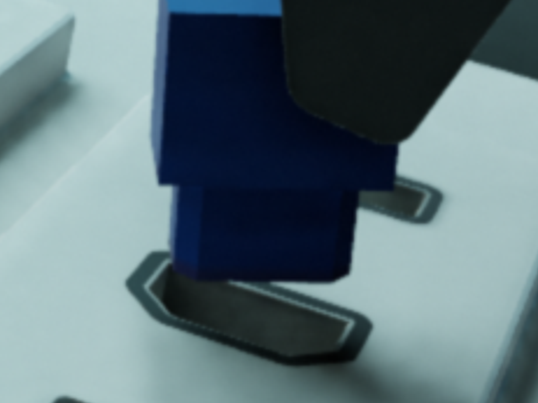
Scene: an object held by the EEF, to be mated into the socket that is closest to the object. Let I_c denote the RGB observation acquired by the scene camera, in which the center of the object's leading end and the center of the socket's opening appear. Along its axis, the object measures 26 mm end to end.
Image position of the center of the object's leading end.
[259, 263]
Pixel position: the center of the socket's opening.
[244, 311]
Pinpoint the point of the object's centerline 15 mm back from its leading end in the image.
[272, 113]
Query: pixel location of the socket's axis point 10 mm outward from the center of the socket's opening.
[267, 219]
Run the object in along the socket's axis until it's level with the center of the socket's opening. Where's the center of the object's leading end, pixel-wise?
[246, 312]
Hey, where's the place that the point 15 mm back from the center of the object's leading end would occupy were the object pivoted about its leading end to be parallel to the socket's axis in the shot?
[295, 118]
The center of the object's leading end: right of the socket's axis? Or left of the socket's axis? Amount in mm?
0 mm
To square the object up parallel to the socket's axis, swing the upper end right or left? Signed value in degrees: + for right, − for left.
8
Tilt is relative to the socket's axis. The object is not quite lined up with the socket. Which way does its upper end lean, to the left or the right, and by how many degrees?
To the left, 8°
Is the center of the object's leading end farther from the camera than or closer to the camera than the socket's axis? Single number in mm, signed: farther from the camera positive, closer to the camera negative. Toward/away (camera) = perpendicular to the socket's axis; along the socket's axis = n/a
0
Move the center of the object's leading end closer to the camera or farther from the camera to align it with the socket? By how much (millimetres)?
0 mm
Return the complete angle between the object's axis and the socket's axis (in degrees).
8
